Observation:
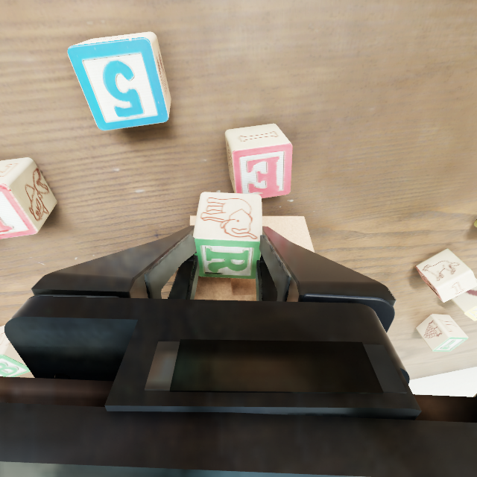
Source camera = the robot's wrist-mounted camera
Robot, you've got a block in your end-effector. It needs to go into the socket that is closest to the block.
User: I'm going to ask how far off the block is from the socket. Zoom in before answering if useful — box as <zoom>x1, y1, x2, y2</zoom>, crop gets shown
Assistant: <zoom>130, 160, 320, 350</zoom>
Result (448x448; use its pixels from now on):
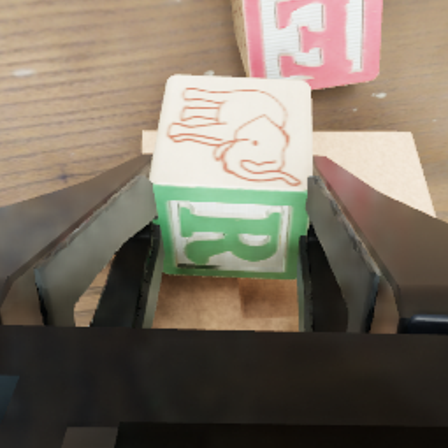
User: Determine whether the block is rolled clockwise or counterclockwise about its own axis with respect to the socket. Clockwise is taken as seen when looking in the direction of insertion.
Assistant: clockwise
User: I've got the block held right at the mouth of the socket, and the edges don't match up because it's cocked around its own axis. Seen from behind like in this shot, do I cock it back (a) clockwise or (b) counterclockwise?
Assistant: b
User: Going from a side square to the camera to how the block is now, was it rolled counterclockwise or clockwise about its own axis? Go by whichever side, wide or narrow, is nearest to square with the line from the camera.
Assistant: clockwise
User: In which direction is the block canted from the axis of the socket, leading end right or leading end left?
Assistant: right
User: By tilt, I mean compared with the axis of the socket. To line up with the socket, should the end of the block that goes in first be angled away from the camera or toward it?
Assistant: away
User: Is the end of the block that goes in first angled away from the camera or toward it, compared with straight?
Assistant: toward
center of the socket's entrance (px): (299, 254)
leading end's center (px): (234, 221)
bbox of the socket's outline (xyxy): [229, 198, 373, 319]
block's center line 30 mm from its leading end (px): (234, 127)
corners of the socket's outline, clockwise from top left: (229, 200), (349, 198), (373, 312), (242, 319)
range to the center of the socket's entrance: 15.9 cm
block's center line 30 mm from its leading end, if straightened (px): (254, 143)
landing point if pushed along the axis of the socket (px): (229, 242)
